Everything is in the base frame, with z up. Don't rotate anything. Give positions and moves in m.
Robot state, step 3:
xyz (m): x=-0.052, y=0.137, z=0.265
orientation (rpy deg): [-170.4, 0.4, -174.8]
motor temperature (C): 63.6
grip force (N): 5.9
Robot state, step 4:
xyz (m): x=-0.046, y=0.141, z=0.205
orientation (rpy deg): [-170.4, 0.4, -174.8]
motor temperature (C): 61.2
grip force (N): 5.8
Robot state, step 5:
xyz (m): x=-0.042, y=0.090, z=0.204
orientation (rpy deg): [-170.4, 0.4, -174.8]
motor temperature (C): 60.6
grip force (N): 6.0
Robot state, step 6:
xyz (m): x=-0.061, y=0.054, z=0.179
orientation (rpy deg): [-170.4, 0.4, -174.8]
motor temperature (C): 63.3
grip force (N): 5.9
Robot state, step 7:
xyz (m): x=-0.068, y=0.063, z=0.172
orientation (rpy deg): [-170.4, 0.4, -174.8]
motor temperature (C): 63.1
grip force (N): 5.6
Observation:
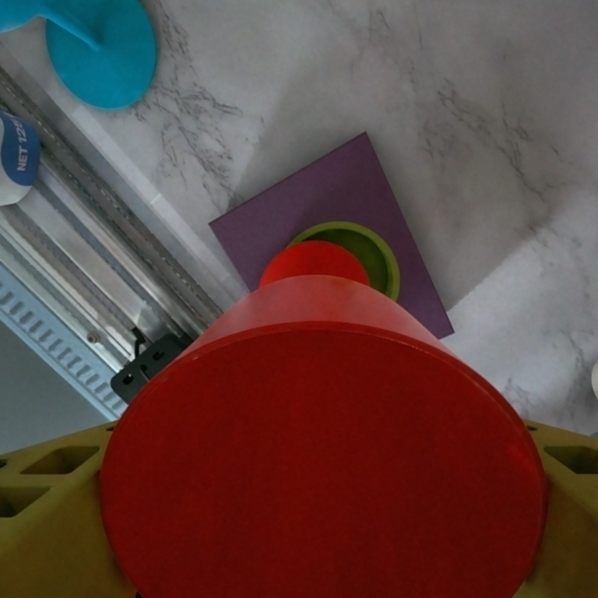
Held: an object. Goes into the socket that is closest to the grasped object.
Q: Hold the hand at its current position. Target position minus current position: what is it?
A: x=0.000, y=0.000, z=0.000
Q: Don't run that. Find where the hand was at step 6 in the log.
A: x=-0.061, y=0.054, z=0.179
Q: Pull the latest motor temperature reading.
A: 63.1 C
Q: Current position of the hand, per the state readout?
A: x=-0.068, y=0.063, z=0.172
